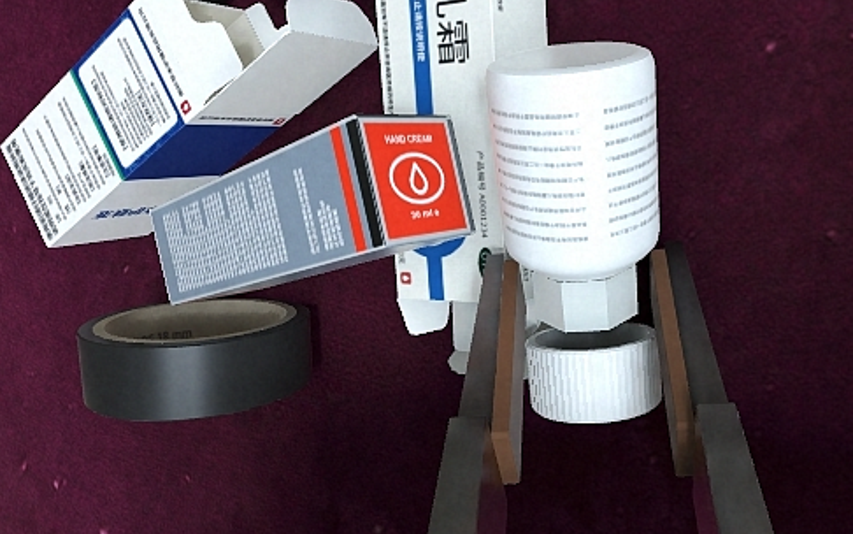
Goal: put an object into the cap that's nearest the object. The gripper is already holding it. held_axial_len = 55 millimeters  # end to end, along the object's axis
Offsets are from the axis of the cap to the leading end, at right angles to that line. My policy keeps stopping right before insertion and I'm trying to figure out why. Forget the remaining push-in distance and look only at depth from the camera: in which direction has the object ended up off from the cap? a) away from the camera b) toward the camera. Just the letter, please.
a
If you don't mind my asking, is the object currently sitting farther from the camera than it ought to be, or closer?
farther
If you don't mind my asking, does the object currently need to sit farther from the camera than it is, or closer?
closer
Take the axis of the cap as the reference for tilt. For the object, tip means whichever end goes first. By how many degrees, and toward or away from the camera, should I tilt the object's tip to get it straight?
17.1 degrees, toward the camera.
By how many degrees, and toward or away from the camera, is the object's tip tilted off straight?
17.1 degrees, away from the camera.
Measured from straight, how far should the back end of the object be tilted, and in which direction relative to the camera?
17.1°, away from the camera
